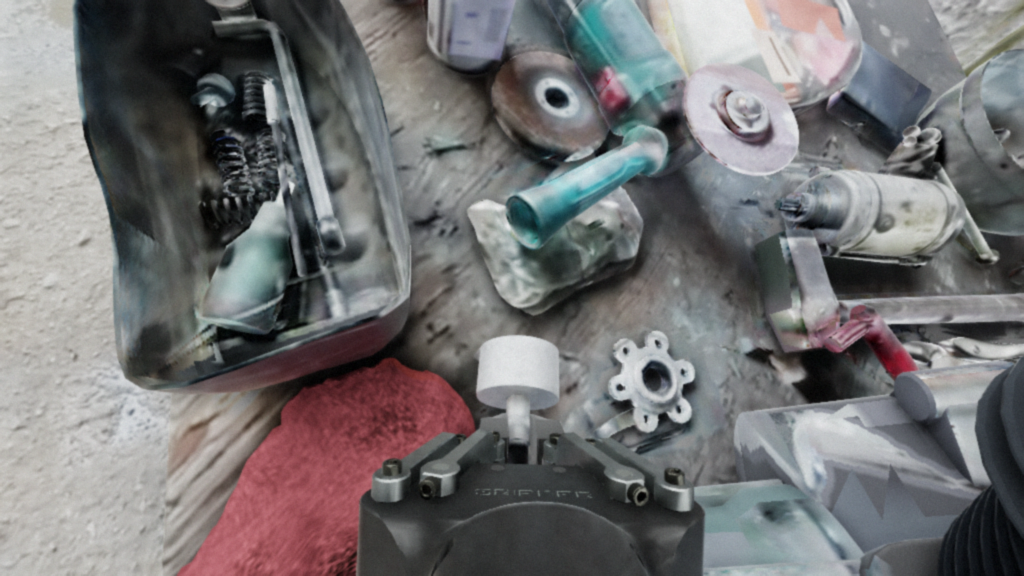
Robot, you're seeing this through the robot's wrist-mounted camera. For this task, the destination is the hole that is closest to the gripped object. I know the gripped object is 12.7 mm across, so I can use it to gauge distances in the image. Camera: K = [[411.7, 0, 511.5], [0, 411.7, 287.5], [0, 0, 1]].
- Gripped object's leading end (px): (518, 398)
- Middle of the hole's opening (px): (517, 398)
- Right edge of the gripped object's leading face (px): (529, 399)
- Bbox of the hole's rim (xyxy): [505, 395, 529, 402]
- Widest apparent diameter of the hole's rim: 24 px
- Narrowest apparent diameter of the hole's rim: 7 px
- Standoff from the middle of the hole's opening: 1 mm
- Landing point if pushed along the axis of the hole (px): (518, 396)
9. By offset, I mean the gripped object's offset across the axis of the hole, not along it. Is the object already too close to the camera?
Yes
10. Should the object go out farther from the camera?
Yes
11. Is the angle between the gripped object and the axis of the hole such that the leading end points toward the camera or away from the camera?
Away
